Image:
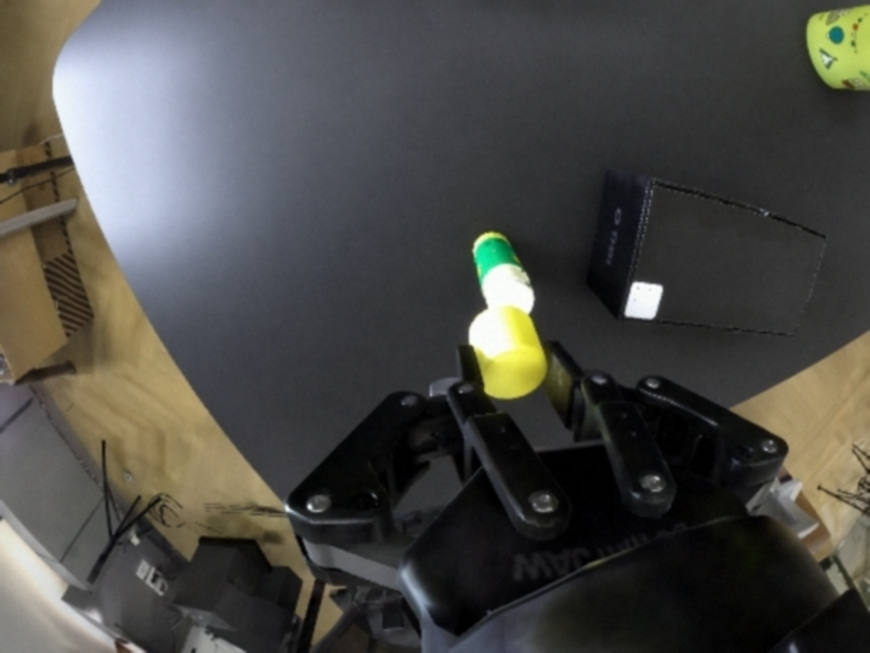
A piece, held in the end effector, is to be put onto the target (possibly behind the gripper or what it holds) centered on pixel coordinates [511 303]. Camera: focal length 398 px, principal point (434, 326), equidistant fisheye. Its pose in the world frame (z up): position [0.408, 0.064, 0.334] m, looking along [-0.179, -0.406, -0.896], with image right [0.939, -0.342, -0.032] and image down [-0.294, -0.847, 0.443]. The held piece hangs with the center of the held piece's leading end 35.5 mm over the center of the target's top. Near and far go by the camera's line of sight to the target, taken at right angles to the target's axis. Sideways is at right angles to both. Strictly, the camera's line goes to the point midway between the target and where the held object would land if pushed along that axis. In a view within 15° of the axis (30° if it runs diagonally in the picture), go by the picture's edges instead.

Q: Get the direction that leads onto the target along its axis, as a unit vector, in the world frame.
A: [0.00, 0.00, -1.00]
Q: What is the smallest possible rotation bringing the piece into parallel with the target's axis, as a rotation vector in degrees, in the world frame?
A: [-10, 0, 0]
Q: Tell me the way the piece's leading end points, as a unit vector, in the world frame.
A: [0.00, 0.18, -0.98]
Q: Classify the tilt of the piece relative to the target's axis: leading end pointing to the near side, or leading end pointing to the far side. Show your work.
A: Leading end at (501, 332)
20 mm back along its center line: (508, 360)
If it were straight, that would be at (506, 354)
The difference has a component of 7.1 px to the far side
At about 1.98 px/mm, that's 7.1 / 1.98 = 3.6 mm
Its back end leans asin(3.6 / 20) = 10° that way, so its leading end points to the near side
=> Near side
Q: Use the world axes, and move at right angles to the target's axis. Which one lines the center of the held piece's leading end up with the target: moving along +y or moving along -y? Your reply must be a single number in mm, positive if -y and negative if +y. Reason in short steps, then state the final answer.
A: Move right ≈ 9.5 mm, along [1.00, 0.00, 0.00]
Move to the far side ≈ 3.1 mm, along [0.00, -1.00, 0.00]
y: 9.5 × 0.0 + 3.1 × -1.0 = -3.1 mm
=> 3.1
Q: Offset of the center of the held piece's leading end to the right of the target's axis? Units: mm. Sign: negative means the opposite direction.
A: -9.5
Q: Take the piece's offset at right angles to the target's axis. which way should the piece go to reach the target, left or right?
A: right
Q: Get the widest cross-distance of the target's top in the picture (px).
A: 45
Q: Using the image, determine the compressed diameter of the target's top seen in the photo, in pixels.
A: 41
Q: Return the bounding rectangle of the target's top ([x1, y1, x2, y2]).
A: [489, 281, 533, 323]
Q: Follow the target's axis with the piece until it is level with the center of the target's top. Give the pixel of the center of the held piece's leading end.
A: (493, 303)
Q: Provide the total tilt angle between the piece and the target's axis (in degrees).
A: 10
